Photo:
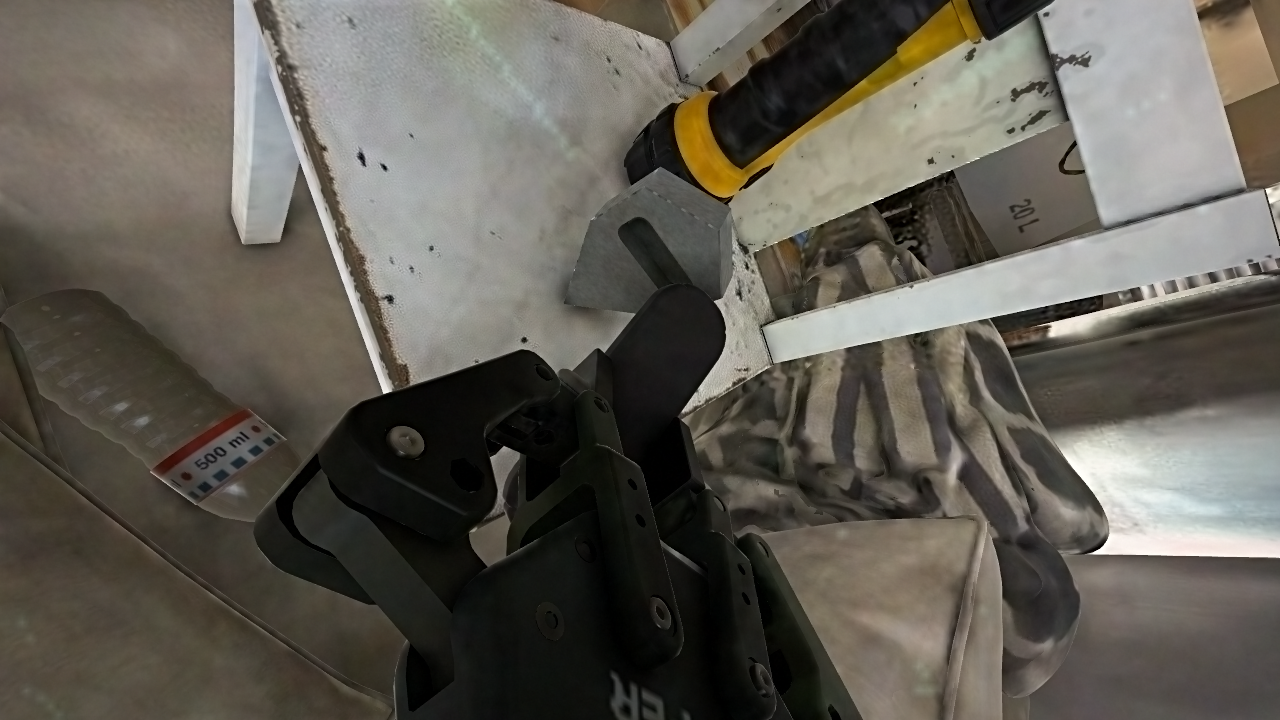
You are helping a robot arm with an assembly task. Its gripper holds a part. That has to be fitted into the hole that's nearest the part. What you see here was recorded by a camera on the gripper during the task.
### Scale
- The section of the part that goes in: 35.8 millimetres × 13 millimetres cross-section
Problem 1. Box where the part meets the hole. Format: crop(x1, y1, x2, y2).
crop(590, 190, 880, 480)
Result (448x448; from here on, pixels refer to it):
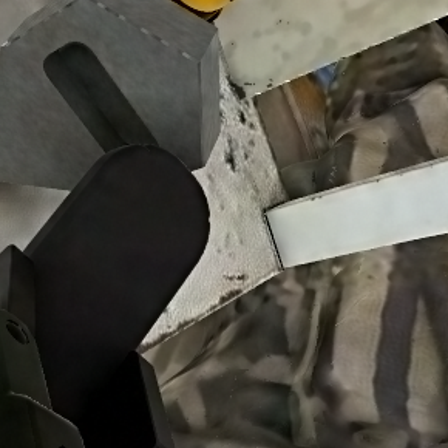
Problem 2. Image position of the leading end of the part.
(180, 169)
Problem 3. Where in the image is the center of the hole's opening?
(101, 108)
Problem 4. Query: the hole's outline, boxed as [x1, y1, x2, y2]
[35, 35, 166, 172]
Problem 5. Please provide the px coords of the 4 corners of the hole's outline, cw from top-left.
(35, 61), (81, 35), (166, 154), (119, 172)
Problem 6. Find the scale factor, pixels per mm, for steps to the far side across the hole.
2.8
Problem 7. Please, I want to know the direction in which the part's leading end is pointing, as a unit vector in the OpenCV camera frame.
[0.59, -0.76, 0.27]
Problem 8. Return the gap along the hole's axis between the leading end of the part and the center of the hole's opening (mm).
6
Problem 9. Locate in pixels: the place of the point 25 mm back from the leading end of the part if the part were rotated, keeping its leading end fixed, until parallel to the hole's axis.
(149, 232)
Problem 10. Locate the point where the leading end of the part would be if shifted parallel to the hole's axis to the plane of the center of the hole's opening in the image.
(186, 155)
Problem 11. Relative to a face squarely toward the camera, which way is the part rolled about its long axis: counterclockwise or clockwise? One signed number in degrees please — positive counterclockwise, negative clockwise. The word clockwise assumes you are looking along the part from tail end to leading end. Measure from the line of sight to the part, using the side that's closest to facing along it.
-26
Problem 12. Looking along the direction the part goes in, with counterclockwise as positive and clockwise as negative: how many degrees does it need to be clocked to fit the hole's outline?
-3°
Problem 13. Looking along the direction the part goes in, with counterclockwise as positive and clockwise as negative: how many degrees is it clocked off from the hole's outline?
3°
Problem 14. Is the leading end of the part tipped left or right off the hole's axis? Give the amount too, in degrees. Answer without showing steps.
8° right
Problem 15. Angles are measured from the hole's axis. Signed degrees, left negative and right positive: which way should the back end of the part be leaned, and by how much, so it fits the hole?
+8°
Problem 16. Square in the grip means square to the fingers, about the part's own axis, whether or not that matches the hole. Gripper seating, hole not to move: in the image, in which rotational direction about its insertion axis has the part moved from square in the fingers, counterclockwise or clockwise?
Clockwise
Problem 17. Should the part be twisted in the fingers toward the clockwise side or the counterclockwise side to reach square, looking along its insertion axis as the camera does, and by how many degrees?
the counterclockwise side, 3 degrees
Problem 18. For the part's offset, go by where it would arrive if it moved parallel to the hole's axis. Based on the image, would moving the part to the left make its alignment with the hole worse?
No
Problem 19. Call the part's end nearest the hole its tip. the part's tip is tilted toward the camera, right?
yes
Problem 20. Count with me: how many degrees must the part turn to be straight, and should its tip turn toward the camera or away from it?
21 degrees, away from the camera.
